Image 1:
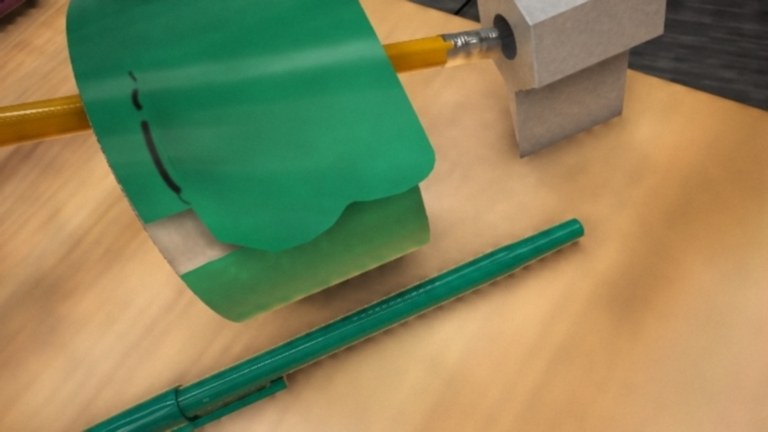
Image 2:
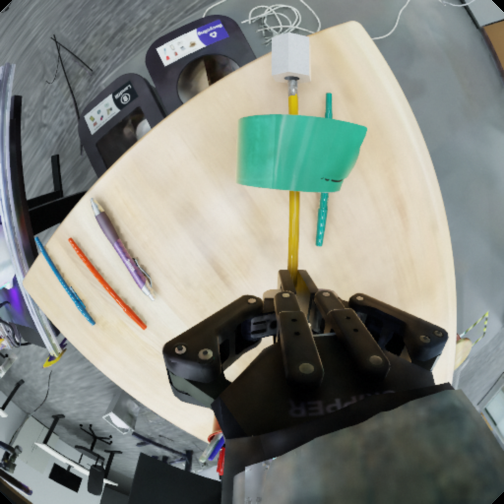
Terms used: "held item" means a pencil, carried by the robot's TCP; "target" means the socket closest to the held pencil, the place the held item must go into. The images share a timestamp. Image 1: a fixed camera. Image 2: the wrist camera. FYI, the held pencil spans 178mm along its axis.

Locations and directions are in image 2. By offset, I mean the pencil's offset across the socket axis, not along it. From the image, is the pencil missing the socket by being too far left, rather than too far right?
No

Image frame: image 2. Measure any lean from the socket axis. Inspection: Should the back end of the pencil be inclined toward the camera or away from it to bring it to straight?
The back end should be inclined 16.5° away from the camera.

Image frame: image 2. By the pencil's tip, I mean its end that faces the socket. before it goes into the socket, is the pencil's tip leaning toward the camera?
no

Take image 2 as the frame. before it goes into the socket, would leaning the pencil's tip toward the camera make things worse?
no

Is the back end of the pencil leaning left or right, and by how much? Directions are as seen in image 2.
Right, 2.7°

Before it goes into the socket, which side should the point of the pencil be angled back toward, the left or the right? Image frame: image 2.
It should be angled back toward the right.
